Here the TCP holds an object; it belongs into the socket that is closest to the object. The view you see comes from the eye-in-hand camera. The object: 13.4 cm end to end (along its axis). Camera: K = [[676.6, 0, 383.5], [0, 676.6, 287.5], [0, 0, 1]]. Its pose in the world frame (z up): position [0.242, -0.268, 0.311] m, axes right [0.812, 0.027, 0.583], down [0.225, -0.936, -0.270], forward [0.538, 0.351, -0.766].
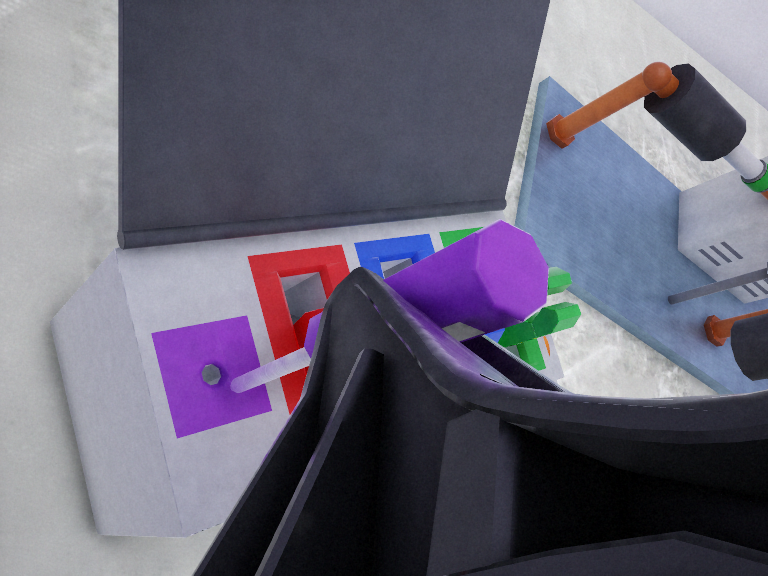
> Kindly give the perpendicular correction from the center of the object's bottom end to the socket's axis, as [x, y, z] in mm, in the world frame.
[-6.4, 4.0, 0.0]

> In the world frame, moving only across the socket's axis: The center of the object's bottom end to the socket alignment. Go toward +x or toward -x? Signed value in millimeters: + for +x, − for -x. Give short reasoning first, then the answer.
Move toward the bottom of the picture ≈ -6.7 mm, along [0.50, -0.87, 0.00]
Move away from the viewer ≈ -3.5 mm, along [0.87, 0.50, 0.00]
x: -6.7 × 0.5 + -3.5 × 0.87 = -6.4 mm
=> -6.4

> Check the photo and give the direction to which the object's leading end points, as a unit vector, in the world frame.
[0.06, 0.02, -1.00]

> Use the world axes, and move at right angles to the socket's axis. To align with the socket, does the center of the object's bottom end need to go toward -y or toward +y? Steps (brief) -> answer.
Move toward the bottom of the picture ≈ -6.7 mm, along [0.50, -0.87, 0.00]
Move away from the viewer ≈ -3.5 mm, along [0.87, 0.50, 0.00]
y: -6.7 × -0.87 + -3.5 × 0.5 = 4.1 mm
=> +y

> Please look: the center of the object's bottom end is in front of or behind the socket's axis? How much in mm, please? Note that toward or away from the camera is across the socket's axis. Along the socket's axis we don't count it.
Behind, 3.5 mm

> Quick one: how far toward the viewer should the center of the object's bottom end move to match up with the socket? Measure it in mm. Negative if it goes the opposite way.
+3.5

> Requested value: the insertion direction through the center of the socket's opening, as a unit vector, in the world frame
[0.00, 0.00, -1.00]

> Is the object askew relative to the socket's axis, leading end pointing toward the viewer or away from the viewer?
Away

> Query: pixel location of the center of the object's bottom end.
(233, 387)

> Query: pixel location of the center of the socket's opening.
(213, 373)

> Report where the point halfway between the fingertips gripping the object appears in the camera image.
(408, 280)

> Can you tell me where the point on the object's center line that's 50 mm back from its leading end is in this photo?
(300, 359)

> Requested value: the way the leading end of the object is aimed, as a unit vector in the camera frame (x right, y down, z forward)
[-0.53, 0.27, 0.80]

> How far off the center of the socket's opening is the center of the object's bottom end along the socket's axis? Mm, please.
2.5 mm

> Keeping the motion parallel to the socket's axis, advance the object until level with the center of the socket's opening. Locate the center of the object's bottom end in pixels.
(230, 388)

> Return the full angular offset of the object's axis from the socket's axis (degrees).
3°
